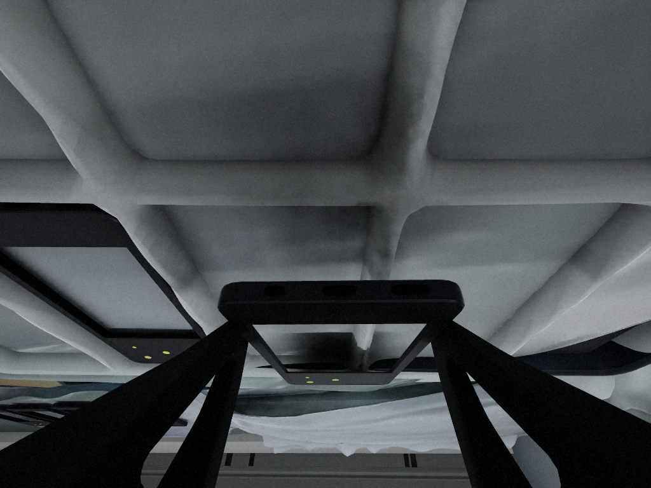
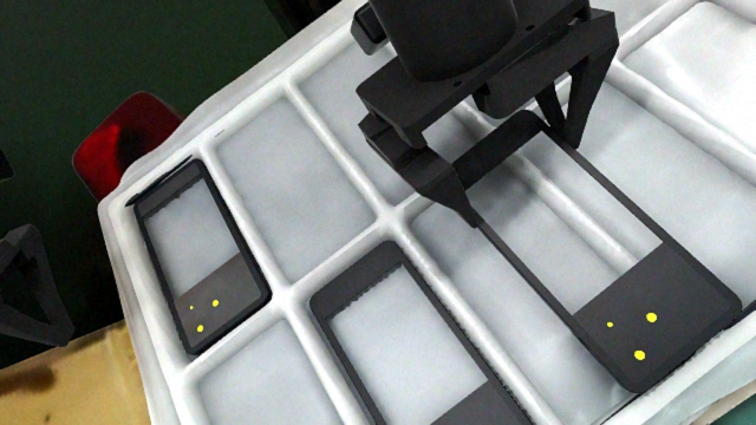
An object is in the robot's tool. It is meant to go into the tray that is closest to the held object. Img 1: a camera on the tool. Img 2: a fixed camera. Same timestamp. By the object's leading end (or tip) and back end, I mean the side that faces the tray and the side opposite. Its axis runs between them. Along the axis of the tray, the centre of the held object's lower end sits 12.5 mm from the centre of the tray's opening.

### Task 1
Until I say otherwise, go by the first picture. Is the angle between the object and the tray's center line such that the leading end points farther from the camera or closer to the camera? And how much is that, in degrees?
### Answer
closer, 7.3°
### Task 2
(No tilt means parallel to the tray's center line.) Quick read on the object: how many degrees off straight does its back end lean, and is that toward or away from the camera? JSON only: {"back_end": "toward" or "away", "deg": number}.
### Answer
{"back_end": "away", "deg": 7.3}
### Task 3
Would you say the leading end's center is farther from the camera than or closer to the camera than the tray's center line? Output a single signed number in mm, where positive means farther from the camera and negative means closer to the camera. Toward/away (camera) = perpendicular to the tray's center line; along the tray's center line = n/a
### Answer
+1.0
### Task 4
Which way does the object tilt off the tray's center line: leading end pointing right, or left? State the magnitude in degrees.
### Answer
left, 0.8°
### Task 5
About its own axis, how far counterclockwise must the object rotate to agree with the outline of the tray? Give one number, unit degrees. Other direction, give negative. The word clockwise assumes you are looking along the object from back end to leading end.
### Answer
-1.0
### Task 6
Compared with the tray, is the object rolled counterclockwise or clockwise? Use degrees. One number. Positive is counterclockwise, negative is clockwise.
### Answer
+1.0
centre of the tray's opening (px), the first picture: (284, 323)
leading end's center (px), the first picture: (338, 348)
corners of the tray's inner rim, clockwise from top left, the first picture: (112, 205), (393, 204), (357, 373), (239, 372)
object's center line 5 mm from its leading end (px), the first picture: (338, 358)
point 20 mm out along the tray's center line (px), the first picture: (280, 360)
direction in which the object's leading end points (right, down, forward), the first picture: [0.01, -0.83, 0.56]
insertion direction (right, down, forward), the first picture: [0.01, -0.75, 0.66]
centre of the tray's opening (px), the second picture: (528, 271)
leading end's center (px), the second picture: (572, 237)
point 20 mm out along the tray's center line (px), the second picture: (528, 260)
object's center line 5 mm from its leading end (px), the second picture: (573, 235)
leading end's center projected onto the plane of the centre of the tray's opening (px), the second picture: (570, 245)
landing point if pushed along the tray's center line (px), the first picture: (338, 326)
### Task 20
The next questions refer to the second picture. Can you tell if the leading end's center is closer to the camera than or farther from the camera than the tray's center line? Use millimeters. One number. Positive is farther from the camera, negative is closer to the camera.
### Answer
+19.1
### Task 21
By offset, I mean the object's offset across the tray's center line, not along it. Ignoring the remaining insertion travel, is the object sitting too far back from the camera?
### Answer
Yes.
